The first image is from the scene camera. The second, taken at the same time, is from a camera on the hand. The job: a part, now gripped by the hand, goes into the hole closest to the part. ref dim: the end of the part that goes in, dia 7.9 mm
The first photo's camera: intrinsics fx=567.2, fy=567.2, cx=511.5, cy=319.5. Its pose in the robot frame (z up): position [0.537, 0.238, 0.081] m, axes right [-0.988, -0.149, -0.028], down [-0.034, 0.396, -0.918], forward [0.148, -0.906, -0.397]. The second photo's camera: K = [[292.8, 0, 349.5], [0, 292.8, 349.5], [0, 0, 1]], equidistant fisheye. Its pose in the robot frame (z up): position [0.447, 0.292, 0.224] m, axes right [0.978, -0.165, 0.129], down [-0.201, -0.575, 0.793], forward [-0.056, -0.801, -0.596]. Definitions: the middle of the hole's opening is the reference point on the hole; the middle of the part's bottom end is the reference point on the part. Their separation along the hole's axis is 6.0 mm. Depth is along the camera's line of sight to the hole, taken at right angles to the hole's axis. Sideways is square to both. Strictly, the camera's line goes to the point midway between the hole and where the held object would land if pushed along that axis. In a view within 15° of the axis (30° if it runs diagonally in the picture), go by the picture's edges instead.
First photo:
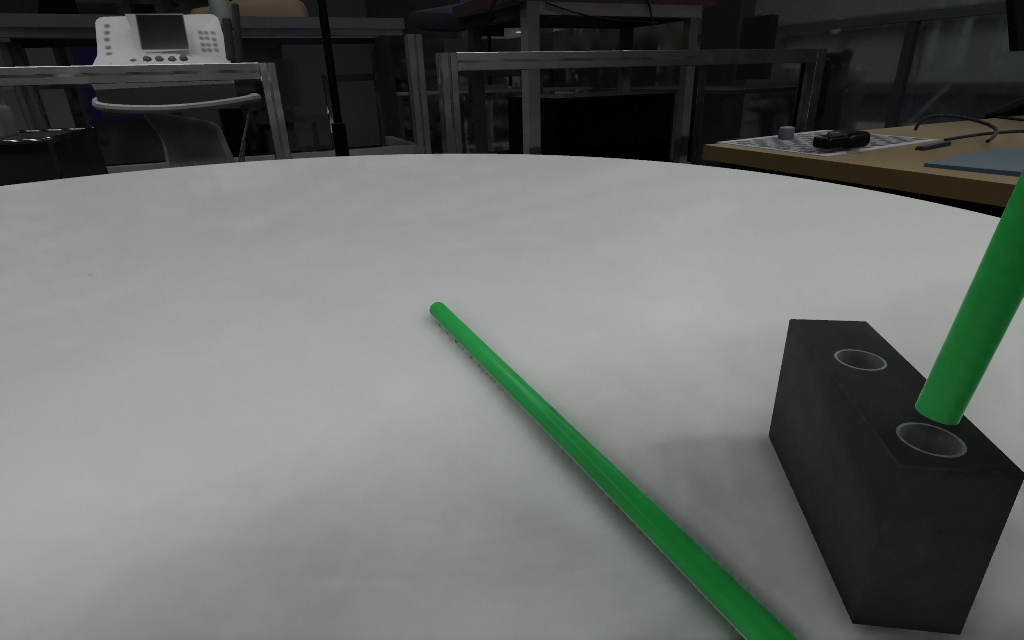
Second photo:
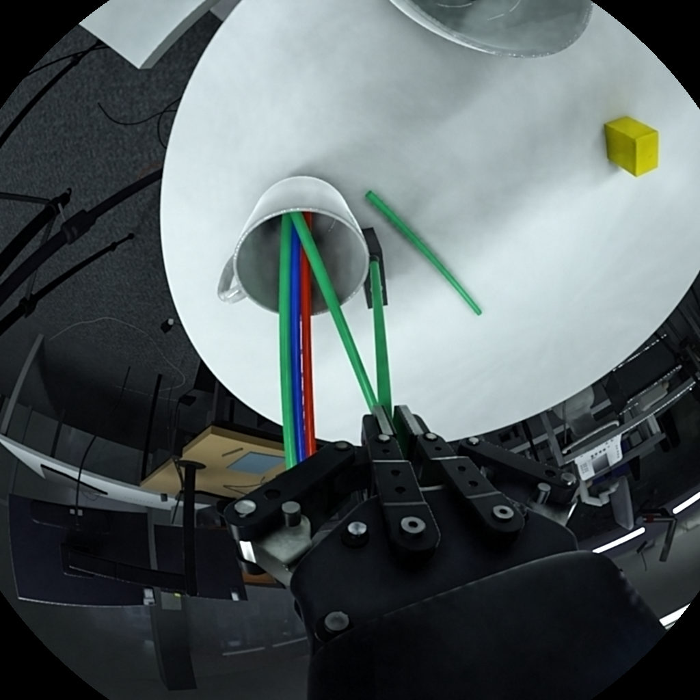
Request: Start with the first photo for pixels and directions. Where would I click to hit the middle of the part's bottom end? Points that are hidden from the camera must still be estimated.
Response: (936, 413)
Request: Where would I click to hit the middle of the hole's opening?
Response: (930, 439)
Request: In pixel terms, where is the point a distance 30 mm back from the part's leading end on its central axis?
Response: (1005, 273)
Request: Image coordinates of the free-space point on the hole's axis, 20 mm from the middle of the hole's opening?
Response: (958, 351)
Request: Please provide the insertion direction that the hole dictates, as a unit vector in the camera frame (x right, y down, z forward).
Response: [0.03, 0.92, 0.40]
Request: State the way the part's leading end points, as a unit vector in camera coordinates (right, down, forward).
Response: [-0.11, 0.91, 0.41]
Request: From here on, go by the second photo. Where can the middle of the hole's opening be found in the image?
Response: (372, 260)
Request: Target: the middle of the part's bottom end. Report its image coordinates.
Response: (374, 264)
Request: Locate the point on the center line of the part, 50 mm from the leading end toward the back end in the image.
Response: (377, 304)
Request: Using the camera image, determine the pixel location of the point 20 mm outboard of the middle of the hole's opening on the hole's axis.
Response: (376, 274)
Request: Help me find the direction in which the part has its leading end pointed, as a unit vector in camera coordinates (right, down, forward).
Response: [0.01, -0.82, 0.58]
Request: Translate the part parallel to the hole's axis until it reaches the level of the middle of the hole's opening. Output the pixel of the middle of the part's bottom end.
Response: (372, 260)
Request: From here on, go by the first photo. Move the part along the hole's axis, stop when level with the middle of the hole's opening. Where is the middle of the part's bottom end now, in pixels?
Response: (928, 438)
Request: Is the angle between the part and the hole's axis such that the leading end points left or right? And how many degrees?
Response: Left, 6°
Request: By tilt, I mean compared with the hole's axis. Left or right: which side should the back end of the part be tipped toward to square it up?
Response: Left
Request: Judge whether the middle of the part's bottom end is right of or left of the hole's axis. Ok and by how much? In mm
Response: Left, 0.3 mm
